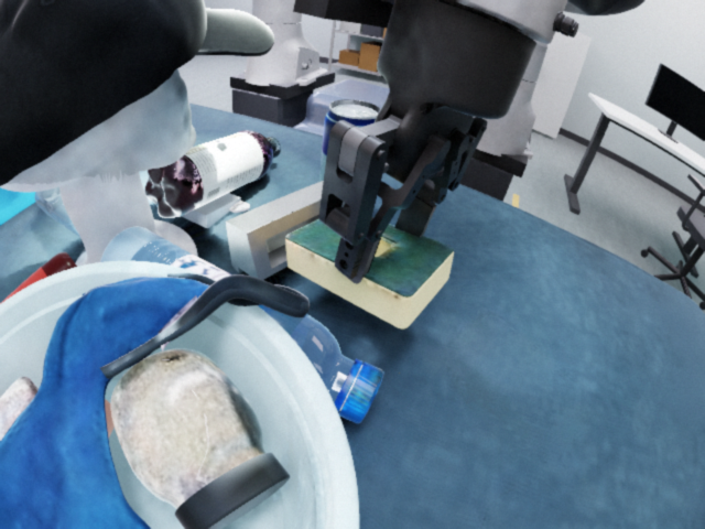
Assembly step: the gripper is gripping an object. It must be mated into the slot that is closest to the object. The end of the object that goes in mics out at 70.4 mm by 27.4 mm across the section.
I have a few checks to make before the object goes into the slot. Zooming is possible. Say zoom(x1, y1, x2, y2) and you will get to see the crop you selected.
zoom(270, 90, 520, 340)
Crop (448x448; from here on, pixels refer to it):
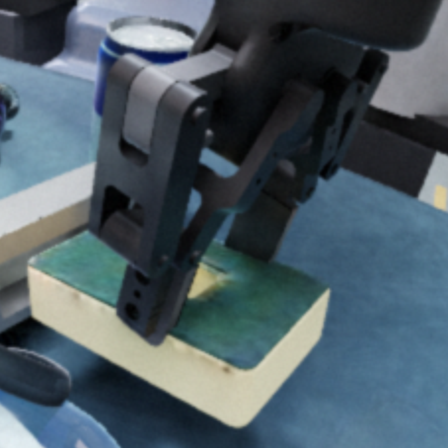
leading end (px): [80, 259]
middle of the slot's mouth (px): [55, 264]
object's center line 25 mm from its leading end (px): [121, 276]
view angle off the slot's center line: 42°
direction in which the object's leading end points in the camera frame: [-0.78, -0.36, 0.52]
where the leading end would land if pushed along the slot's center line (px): [51, 246]
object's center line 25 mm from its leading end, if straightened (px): [117, 274]
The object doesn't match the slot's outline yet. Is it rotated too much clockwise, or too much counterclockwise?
It's rotated too much clockwise.
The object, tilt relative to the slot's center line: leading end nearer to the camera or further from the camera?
nearer
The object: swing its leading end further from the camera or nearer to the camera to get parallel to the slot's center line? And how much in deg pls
8° further
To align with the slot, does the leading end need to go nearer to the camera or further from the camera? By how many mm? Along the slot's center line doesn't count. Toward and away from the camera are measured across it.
7.5 mm further
